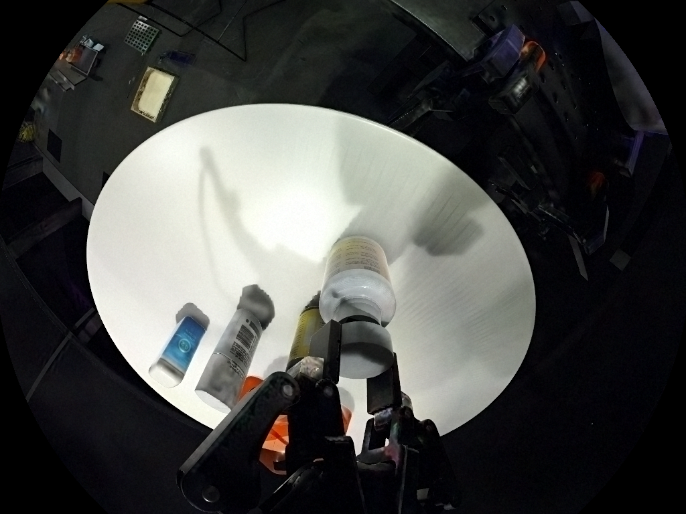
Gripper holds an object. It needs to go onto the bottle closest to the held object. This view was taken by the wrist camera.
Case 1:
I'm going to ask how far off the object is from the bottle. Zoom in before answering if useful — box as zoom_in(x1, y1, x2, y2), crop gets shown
zoom_in(320, 290, 420, 390)
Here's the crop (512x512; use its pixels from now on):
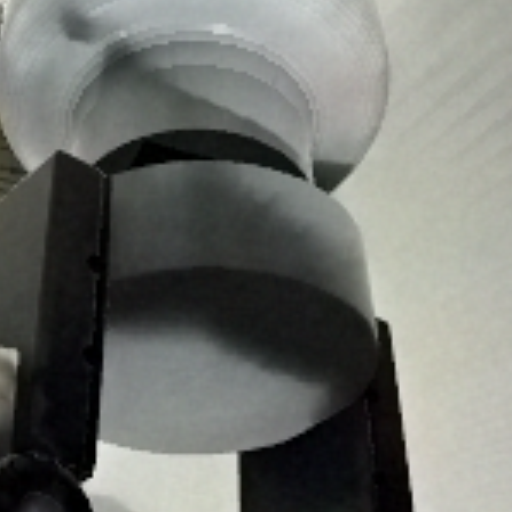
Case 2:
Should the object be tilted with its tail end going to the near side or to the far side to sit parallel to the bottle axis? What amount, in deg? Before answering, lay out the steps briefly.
If it were straight, the object would be seen about 49° from end-on
It's seen about 53° from end-on
Its tail end leans 53 - 49 = 4° to the far side, so its leading end points to the near side
Answer: near side, 4°
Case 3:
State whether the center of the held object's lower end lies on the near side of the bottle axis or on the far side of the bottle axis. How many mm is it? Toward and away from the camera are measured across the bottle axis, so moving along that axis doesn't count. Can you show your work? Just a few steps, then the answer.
Leading end at (197, 271), bottle at (193, 217)
Gap along the axis ≈ 12.1 mm
Pushed straight on, it lands at (196, 198)
Its miss has a component of 18.8 px to the near side
Scale that way ≈ 5.45 px/mm
Offset = 18.8 / 5.45 = 3.4 mm
Answer: near side, 3.4 mm
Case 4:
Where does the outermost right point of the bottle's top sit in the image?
(317, 213)
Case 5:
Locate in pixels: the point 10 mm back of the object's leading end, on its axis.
(198, 341)
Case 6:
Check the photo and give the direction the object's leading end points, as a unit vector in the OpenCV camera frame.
[0.03, -0.53, 0.85]
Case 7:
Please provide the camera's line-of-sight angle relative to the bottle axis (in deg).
47°
